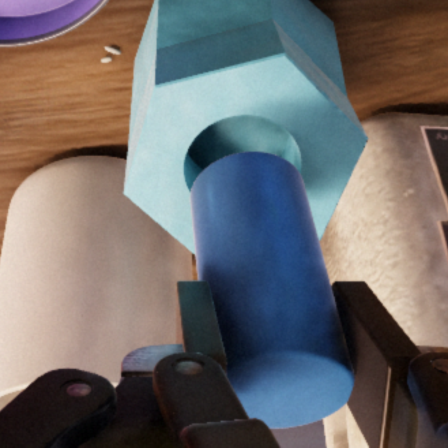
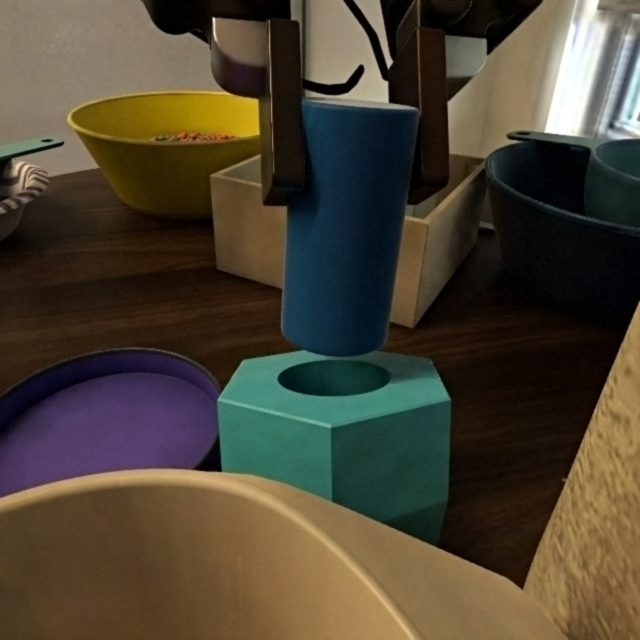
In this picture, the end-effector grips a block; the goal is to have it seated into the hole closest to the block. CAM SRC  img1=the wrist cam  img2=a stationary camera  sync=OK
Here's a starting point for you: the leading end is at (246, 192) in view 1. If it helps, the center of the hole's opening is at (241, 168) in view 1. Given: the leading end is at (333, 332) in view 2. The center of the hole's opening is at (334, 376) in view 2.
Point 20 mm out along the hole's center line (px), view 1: (248, 206)
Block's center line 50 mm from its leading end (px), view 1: (275, 355)
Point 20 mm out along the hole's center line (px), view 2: (333, 306)
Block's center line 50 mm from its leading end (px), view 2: (352, 144)
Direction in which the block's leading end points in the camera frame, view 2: [-0.08, 0.90, 0.42]
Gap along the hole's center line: 13 mm
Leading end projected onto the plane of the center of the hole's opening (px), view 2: (334, 376)
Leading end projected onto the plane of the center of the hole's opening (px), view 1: (242, 168)
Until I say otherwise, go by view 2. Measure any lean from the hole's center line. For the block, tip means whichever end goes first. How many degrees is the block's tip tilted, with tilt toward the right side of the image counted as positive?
-6°
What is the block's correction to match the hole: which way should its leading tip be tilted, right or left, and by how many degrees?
Right, 6 degrees
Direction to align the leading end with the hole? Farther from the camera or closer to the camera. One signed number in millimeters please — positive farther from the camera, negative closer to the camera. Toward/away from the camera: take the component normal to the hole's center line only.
0
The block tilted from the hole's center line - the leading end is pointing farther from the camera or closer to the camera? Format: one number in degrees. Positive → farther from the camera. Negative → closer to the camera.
12
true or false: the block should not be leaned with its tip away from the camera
true
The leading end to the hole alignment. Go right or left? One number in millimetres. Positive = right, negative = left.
0
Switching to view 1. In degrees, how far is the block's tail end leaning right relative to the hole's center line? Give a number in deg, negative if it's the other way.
0
